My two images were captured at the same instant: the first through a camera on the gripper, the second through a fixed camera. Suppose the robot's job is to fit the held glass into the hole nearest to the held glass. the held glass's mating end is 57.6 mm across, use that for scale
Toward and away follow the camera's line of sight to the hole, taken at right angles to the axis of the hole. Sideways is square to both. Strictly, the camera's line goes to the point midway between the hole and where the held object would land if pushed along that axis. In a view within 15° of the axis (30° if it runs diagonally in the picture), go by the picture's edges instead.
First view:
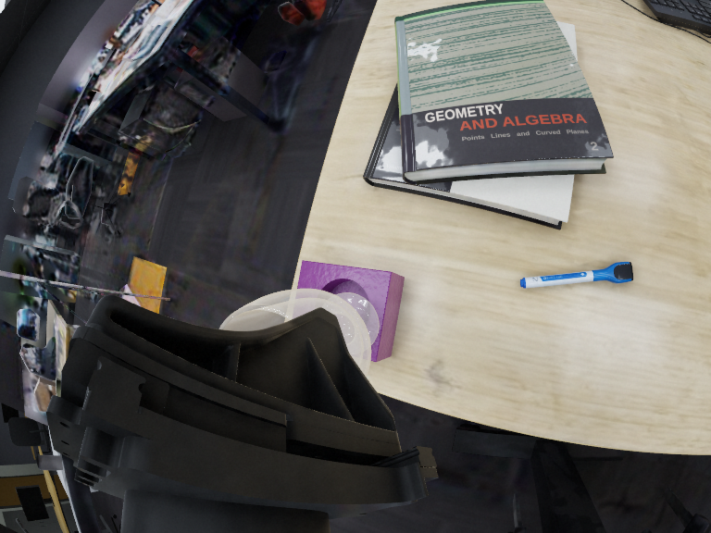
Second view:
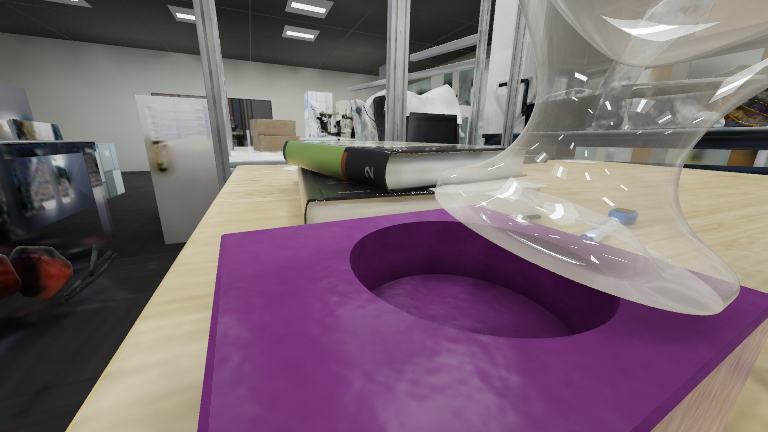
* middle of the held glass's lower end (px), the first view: (348, 323)
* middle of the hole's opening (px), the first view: (341, 309)
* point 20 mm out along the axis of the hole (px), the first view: (330, 308)
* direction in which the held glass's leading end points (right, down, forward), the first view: [0.30, -0.05, 0.95]
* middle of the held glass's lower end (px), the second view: (551, 228)
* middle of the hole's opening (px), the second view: (468, 255)
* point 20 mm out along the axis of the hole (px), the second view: (477, 177)
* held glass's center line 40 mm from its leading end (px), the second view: (649, 38)
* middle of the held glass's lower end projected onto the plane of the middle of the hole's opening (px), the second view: (544, 262)
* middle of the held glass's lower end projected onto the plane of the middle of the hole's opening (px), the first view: (352, 323)
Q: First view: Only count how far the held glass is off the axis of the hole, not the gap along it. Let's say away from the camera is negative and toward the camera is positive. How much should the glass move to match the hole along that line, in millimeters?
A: -12.5 mm
